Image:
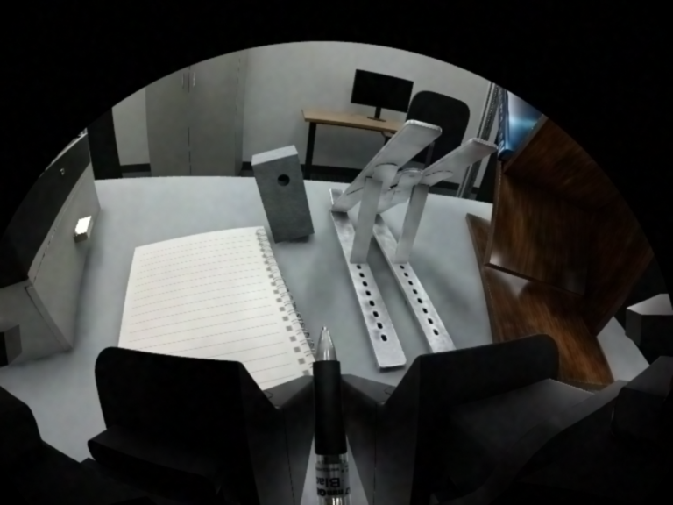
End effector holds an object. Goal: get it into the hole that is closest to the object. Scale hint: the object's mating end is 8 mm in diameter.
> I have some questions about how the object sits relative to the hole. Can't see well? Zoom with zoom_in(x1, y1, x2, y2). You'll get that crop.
zoom_in(140, 110, 460, 430)
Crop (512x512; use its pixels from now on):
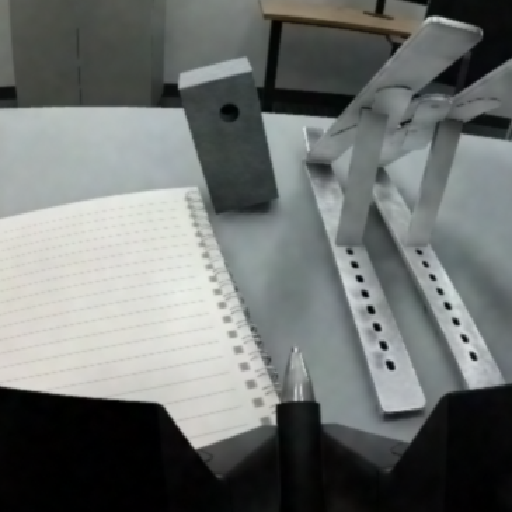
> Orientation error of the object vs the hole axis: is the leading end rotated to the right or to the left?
Right
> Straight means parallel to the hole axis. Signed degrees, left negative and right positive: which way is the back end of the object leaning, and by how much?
-12°
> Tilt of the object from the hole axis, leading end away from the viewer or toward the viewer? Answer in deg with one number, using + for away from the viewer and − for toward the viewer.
-17
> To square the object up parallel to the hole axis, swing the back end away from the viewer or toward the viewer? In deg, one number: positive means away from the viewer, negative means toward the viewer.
-17
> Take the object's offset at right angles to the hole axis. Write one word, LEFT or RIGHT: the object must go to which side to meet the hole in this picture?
LEFT
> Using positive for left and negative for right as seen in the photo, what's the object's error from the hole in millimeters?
-2.8 mm
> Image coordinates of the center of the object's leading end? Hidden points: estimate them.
(295, 344)
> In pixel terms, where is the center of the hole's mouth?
(229, 113)
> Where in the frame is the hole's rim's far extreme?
(231, 122)
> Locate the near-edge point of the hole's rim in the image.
(227, 104)
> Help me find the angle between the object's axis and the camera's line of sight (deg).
70°
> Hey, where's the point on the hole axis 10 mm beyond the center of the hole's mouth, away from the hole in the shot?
(230, 119)
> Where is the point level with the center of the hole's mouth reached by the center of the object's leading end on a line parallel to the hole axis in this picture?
(234, 113)
